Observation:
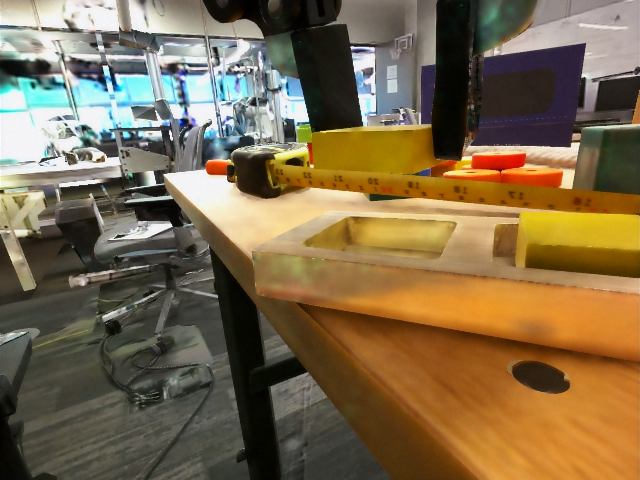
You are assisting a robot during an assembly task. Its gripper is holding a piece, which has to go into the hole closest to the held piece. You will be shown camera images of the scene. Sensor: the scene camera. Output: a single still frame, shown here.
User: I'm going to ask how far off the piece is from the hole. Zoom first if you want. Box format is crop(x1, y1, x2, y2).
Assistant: crop(230, 10, 540, 320)
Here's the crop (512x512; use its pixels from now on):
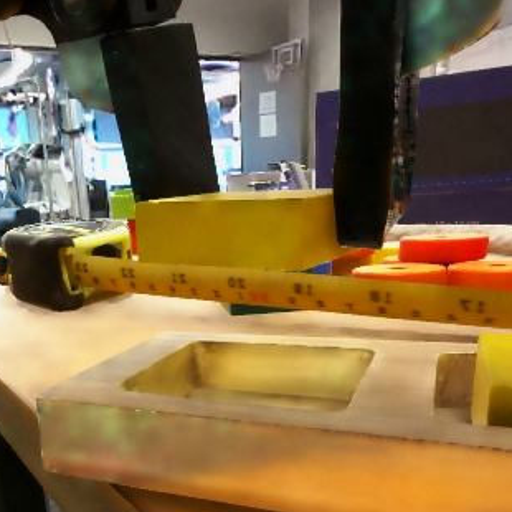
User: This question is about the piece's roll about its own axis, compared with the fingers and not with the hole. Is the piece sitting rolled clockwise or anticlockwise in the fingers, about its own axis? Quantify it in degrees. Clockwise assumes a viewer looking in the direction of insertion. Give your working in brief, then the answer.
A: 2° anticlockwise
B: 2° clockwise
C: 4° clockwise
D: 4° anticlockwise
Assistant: Across its leading end, its midline runs from [179, 253] to [338, 259]
Square in the fingers, that would run from [175, 253] to [340, 258]
So it's rolled about 4° clockwise
=> C
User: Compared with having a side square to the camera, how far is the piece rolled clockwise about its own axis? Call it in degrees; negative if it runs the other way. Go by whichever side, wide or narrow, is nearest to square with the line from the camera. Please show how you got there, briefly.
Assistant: Across its leading end, its midline runs from [179, 253] to [338, 259]
Square to the camera, that would run from [163, 259] to [344, 252]
So it's rolled about 29° clockwise
=> +29
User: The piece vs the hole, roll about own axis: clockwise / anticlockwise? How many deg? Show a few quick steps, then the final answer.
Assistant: Across its leading end, its midline runs from [179, 253] to [338, 259]
Matched to the hole, that would run from [170, 255] to [344, 256]
So it's rolled about 12° clockwise
=> clockwise, 12°
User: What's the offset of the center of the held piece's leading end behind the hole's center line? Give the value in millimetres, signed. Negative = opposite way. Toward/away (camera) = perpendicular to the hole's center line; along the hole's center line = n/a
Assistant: +2.4
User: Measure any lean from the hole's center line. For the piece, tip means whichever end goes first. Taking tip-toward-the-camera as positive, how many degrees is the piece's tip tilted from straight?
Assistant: -3 degrees
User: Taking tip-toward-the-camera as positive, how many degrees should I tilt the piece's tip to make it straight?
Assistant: 3 degrees
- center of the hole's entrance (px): [252, 369]
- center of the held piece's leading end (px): [251, 255]
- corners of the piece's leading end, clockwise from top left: [137, 263], [214, 244], [366, 248], [304, 272]
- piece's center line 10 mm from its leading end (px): [251, 198]
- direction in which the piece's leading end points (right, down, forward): [0.06, 0.94, 0.34]
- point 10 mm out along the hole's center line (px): [251, 316]
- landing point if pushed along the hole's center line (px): [253, 365]
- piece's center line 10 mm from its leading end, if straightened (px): [250, 198]
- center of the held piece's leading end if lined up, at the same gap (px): [250, 257]
